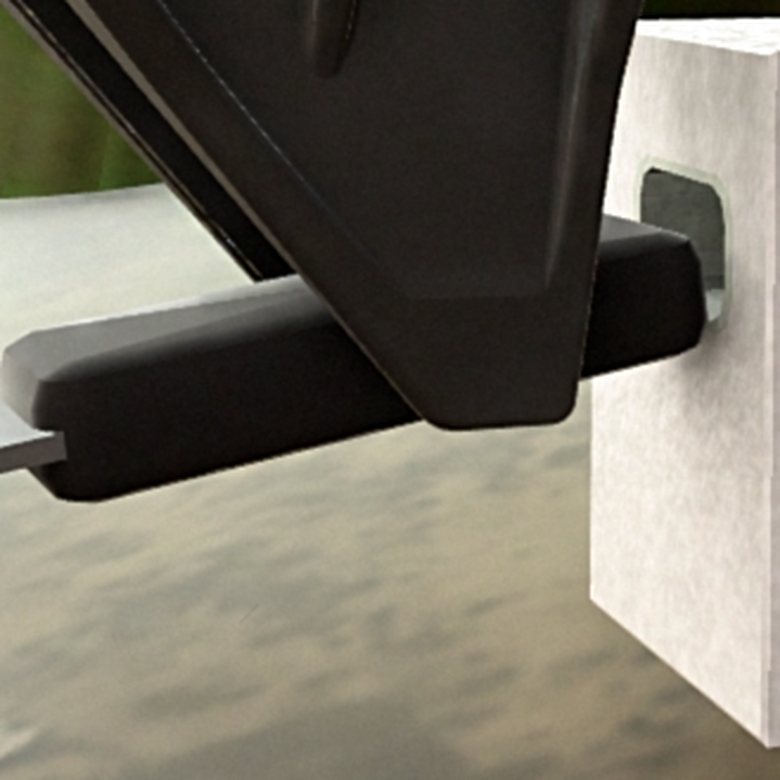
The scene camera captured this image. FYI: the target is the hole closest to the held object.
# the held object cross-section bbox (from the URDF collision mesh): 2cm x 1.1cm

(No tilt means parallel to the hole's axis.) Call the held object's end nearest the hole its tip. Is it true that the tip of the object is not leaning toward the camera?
Yes

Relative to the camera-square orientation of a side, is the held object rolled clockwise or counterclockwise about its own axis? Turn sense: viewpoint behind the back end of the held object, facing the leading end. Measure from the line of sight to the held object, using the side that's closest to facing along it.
clockwise

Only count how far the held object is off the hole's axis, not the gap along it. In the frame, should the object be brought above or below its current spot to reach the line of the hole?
Above

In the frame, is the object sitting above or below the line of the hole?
Below

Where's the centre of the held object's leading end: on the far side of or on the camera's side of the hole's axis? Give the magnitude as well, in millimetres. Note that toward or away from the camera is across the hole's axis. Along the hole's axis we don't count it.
1.4 mm to the camera's side

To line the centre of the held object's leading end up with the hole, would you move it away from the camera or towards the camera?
away

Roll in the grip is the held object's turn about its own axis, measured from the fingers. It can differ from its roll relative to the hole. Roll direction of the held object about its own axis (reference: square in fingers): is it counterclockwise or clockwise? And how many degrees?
1 deg counterclockwise
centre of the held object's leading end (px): x=669, y=274
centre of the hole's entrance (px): x=680, y=241
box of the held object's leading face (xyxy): [622, 213, 719, 339]
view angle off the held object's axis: 65 deg
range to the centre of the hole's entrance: 21.2 cm
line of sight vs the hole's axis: 69 deg
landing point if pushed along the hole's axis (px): x=687, y=273
